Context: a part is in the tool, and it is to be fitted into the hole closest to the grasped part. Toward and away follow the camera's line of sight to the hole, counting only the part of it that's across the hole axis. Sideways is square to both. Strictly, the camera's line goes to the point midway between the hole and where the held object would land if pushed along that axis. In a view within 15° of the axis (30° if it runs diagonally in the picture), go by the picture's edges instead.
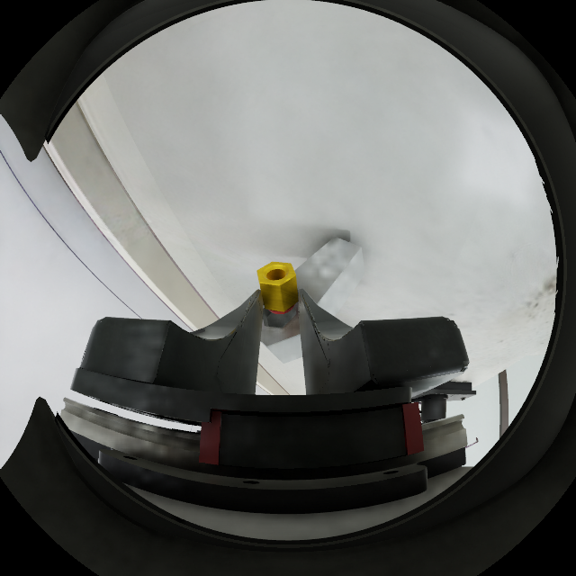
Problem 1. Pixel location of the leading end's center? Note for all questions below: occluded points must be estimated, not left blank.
(280, 304)
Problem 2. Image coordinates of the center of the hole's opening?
(278, 311)
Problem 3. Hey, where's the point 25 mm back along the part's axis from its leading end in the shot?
(276, 274)
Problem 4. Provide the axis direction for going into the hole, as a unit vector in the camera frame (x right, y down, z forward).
[0.32, 0.59, 0.74]
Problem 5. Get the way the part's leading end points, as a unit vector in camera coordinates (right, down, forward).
[0.09, 0.76, 0.64]
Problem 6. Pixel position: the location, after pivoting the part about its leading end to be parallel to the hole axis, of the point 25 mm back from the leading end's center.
(266, 281)
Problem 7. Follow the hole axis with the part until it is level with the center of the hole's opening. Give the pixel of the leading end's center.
(284, 310)
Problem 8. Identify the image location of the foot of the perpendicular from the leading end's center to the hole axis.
(274, 306)
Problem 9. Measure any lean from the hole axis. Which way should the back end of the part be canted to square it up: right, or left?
It should be canted left.
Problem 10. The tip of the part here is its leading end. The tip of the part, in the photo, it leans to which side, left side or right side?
left
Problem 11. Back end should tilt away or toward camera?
toward
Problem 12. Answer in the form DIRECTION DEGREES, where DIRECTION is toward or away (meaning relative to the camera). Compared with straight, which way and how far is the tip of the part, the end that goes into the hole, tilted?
toward 3
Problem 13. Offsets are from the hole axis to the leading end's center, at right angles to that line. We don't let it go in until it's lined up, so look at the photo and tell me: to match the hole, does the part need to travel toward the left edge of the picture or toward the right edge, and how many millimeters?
Toward the left edge, 4.2 mm
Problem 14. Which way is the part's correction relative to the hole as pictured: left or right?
Left
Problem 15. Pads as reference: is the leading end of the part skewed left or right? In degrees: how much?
right, 5°
